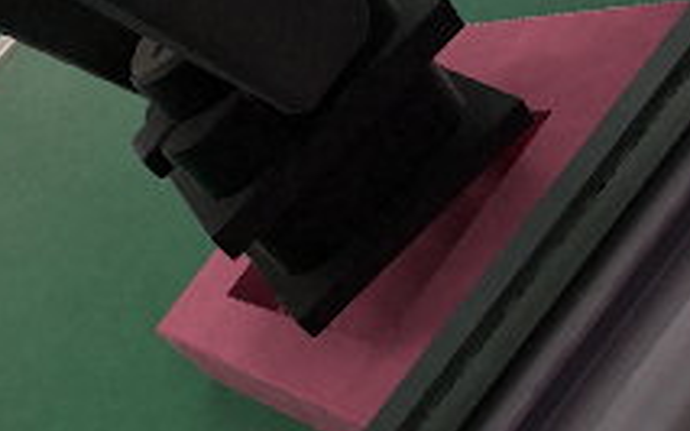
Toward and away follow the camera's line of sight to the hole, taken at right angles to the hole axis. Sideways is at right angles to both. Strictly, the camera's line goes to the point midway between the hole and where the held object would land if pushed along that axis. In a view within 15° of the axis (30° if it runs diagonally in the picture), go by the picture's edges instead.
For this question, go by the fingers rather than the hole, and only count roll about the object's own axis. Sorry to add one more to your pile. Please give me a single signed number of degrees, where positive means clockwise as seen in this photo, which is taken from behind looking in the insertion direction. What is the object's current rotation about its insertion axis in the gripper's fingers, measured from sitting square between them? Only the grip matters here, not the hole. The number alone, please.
18
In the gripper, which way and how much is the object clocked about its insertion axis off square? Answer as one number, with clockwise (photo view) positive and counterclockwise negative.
18°
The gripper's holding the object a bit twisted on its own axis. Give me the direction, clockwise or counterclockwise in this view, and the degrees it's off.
Clockwise, 18°
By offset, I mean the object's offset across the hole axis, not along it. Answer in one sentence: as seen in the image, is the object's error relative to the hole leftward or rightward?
Its error is rightward.
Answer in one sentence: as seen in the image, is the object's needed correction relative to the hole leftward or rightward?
Its needed correction is leftward.
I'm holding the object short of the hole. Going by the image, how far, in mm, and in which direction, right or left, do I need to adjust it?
1.7 mm, left
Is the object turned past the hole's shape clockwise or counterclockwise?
clockwise
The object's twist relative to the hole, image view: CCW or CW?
CW
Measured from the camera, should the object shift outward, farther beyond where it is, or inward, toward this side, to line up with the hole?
Outward
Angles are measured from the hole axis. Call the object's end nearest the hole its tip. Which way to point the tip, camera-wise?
Away from the camera.
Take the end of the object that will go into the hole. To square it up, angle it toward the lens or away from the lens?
Away from the lens
